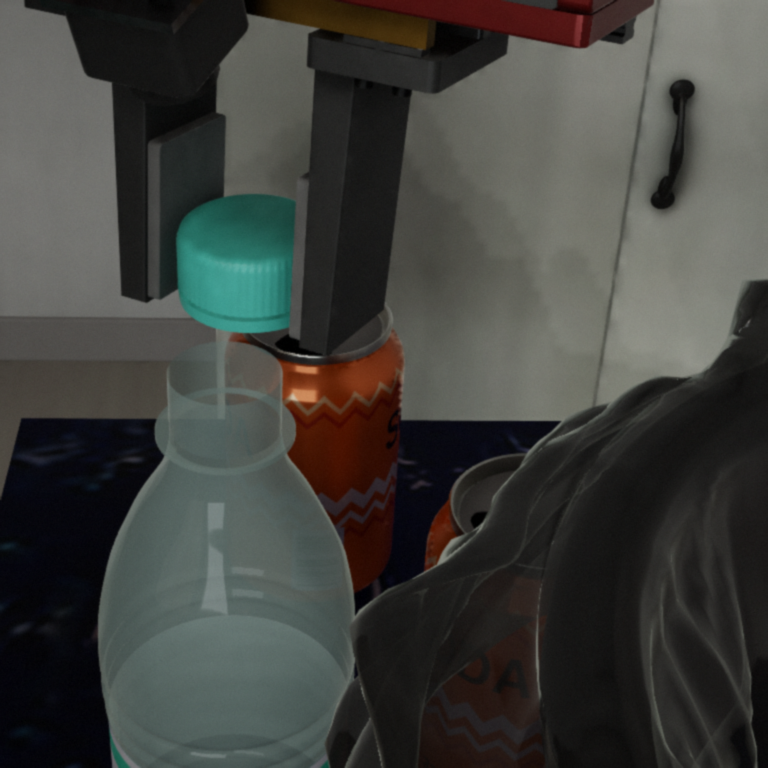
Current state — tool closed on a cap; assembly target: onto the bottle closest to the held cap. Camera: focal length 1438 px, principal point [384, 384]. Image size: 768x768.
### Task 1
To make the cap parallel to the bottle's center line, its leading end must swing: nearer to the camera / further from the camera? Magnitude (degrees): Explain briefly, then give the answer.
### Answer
Leading end at [253, 291]
10 mm back along its center line: [252, 253]
If it were straight, that would be at [253, 252]
The difference has a component of 0.6 px nearer to the camera
At about 2.22 px/mm, that's 0.6 / 2.22 = 0.3 mm
Its upper end leans asin(0.3 / 10) = 2° that way, so its leading end points further from the camera
=> nearer, 2 degrees

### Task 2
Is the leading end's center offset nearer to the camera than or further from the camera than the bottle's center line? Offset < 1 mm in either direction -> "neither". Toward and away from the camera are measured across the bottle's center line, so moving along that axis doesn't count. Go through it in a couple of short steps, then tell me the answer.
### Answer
Leading end at [253, 291], bottle at [225, 425]
Gap along the axis ≈ 28.2 mm
Pushed straight on, it lands at [253, 395]
Its miss has a component of 29.9 px further from the camera
Scale that way ≈ 2.5 px/mm
Offset = 29.9 / 2.5 = 12.0 mm
=> further

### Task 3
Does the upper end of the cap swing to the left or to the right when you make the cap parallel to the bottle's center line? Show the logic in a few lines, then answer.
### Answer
Leading end at [253, 291]
10 mm back along its center line: [252, 253]
If it were straight, that would be at [253, 252]
The difference has a component of 1.8 px to the left
At about 4.56 px/mm, that's 1.8 / 4.56 = 0.4 mm
Its upper end leans asin(0.4 / 10) = 2° that way, so its leading end points to the right
=> right

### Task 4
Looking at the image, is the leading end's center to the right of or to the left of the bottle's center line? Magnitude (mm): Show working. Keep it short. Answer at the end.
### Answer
Leading end at [253, 291], bottle at [225, 425]
Gap along the axis ≈ 28.2 mm
Pushed straight on, it lands at [253, 395]
Its miss has a component of 28.6 px to the right
Scale that way ≈ 4.34 px/mm
Offset = 28.6 / 4.34 = 6.6 mm
=> right, 6.6 mm

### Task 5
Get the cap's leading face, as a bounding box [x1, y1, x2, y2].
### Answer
[179, 253, 328, 333]

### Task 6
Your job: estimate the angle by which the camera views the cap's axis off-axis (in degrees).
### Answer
58 degrees
